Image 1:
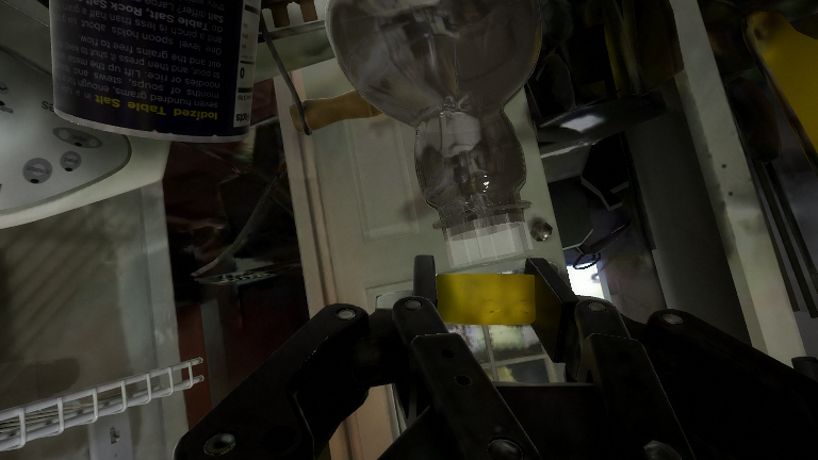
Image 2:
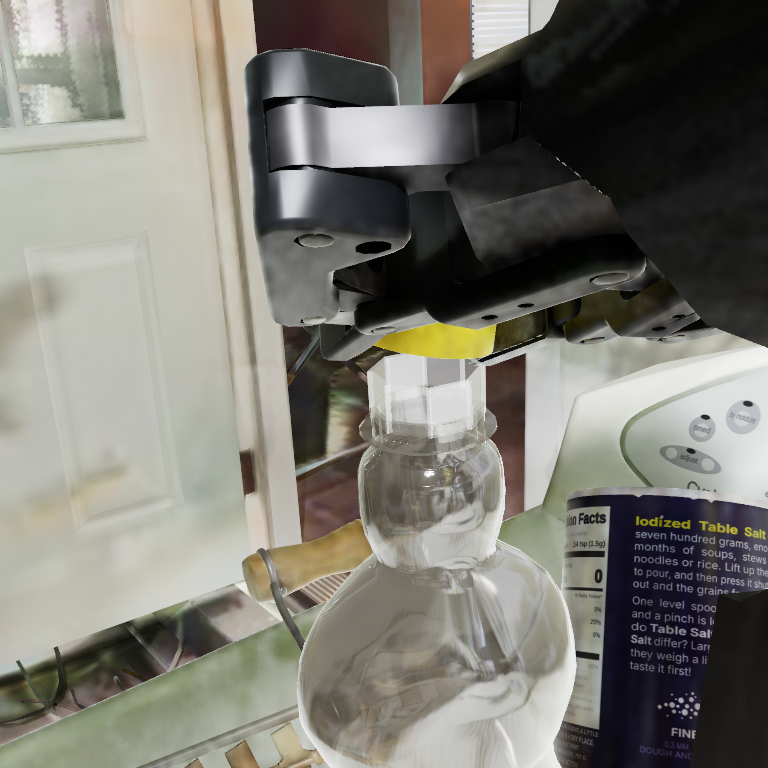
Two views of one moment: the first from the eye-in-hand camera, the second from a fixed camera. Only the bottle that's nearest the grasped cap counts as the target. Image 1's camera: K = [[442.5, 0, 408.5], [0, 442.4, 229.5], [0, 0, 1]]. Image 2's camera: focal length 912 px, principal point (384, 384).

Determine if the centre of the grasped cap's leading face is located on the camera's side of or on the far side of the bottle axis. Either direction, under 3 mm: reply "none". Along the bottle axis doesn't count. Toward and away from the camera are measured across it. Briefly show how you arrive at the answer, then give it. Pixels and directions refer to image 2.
Image 2: leading end at (424, 342), bottle at (425, 367)
Image 1: leading end at (484, 275), bottle at (490, 259)
Let g be the gap along the axis, d the offset away from image 2's camera, and s the offset to the right in image 2
s ≈ -0.2 mm
In image 2 it looks 6.5 mm out along the axis: 0.94 g + 0.34 d = 6.5
In image 1 it looks -3.4 mm across the axis (right is positive): -0.6 d - 0.8 s = -3.4
Solving: g = 4.8 mm, d = 5.9 mm
So: far side

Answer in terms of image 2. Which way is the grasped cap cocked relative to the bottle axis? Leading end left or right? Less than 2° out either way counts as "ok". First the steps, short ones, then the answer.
Leading end at (424, 342)
10 mm back along its center line: (429, 303)
If it were straight, that would be at (423, 303)
The difference has a component of 6.5 px right
At about 4.03 px/mm, that's 6.5 / 4.03 = 1.6 mm
Its tail end leans asin(1.6 / 10) = 9° that way, so its leading end points left
So: left

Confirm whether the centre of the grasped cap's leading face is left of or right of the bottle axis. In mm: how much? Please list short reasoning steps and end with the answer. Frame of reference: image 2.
Leading end at (424, 342), bottle at (425, 367)
Gap along the axis ≈ 4.8 mm
Pushed straight on, it lands at (424, 359)
Its miss has a component of 0.7 px left
Scale that way ≈ 3.99 px/mm
Offset = 0.7 / 3.99 = 0.2 mm
So: left, 0.2 mm

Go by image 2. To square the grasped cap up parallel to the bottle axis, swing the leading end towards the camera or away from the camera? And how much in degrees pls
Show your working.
If it were straight, the grasped cap would be seen about 72° from end-on
It's seen about 78° from end-on
Its tail end leans 78 - 72 = 6° away from the camera, so its leading end points towards the camera
So: away, 6°
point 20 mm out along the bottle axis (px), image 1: (503, 317)
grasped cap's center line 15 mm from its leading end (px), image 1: (485, 318)
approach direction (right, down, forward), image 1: [-0.19, -0.97, 0.15]
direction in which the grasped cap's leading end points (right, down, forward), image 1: [0.01, -0.99, 0.13]
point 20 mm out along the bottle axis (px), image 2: (423, 289)
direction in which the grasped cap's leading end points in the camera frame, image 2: [-0.12, 0.96, 0.25]
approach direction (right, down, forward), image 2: [0.05, 0.93, 0.35]
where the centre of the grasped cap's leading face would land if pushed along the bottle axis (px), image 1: (481, 261)
